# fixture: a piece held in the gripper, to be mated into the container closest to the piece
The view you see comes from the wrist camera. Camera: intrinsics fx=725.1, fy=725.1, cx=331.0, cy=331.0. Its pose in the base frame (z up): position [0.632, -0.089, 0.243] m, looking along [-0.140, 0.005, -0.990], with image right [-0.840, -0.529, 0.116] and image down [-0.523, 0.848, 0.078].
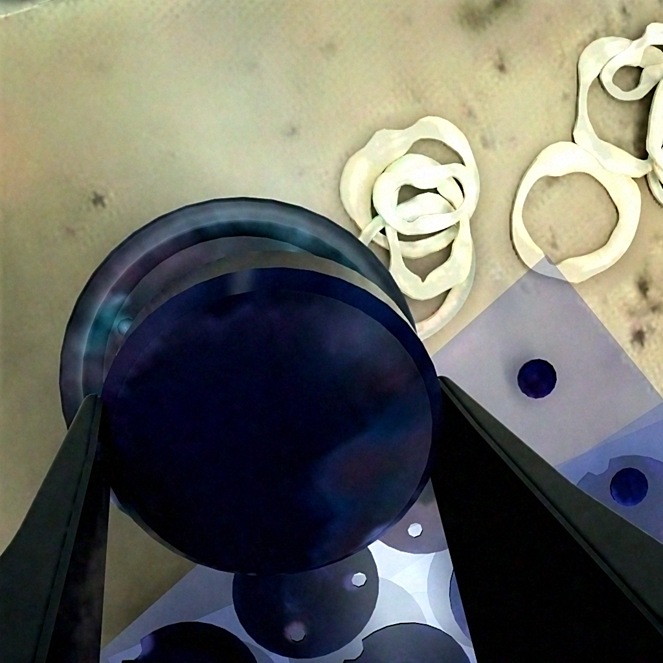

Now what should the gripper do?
Swing the piece's tail end 16 deg up in the image, pivoting on its leading end. Shift the piece 5 mm left and 3 mm up in the image. Then push it straight in.

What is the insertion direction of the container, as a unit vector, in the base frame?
[0.00, 0.00, -1.00]

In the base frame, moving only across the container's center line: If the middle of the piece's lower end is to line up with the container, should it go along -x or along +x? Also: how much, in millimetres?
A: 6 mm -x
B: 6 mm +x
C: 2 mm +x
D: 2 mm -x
B

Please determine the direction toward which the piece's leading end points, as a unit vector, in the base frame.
[0.15, -0.23, -0.96]

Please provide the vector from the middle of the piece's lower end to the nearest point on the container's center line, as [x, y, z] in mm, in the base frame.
[5.7, -0.1, 0.0]
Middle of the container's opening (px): (246, 380)
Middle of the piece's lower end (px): (272, 405)
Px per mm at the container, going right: 5.1
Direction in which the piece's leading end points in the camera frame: [-0.11, -0.35, 0.93]
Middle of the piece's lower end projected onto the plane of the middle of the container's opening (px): (270, 395)
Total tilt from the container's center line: 16 deg
